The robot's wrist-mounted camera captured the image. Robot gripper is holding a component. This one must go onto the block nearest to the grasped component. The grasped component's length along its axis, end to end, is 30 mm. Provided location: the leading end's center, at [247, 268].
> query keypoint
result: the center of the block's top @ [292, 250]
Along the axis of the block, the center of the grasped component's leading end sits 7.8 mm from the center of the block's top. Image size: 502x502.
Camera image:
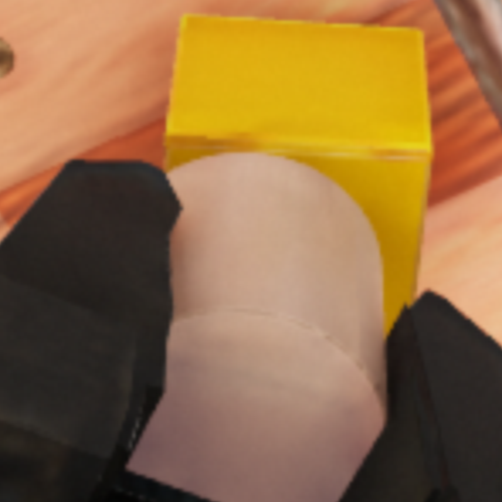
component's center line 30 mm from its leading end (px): [235, 437]
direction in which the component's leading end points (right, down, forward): [-0.01, -0.57, 0.82]
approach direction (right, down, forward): [0.00, -0.59, 0.81]
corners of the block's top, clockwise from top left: [163, 134], [434, 151], [411, 357], [159, 343]

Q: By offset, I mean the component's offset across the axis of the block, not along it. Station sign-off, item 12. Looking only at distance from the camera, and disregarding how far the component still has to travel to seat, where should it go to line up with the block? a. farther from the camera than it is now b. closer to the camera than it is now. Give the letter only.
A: a

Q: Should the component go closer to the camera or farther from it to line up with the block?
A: Farther
